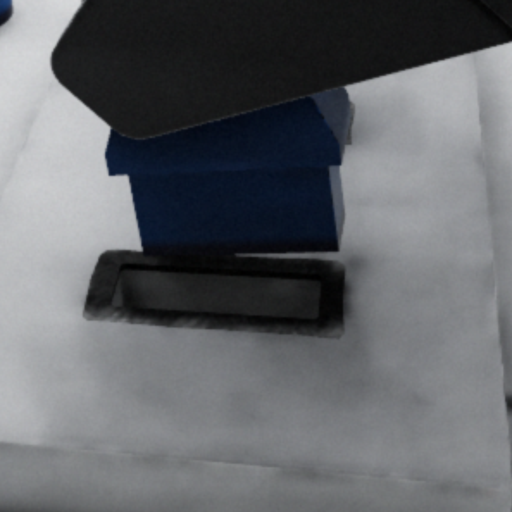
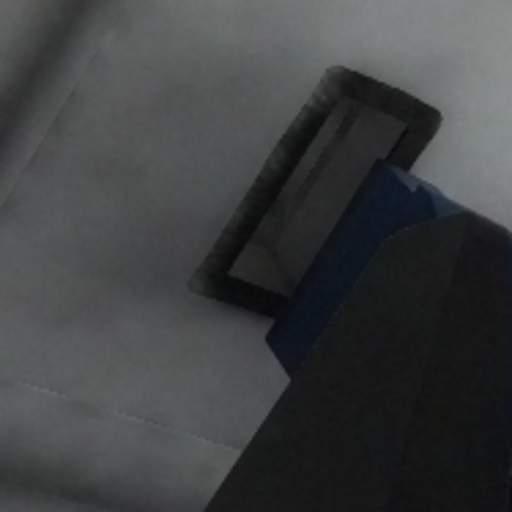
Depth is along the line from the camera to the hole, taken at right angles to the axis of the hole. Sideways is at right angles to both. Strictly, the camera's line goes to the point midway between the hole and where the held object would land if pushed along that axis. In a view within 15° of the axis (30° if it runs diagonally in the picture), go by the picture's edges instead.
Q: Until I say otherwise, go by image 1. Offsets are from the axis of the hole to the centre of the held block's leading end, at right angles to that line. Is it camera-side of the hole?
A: No.

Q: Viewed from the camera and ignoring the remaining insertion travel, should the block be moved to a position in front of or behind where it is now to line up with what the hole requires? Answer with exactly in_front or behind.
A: in_front

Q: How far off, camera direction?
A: 3 mm too far from the camera.

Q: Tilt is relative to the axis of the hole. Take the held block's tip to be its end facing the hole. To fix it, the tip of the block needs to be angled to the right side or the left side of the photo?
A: It needs to be angled to the left side.

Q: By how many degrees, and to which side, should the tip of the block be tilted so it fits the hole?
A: 7.1° to the left

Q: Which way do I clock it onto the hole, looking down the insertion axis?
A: Counterclockwise

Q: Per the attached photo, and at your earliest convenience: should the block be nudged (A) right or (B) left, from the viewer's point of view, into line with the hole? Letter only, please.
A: B

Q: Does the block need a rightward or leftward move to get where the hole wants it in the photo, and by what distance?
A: Leftward, 3 mm
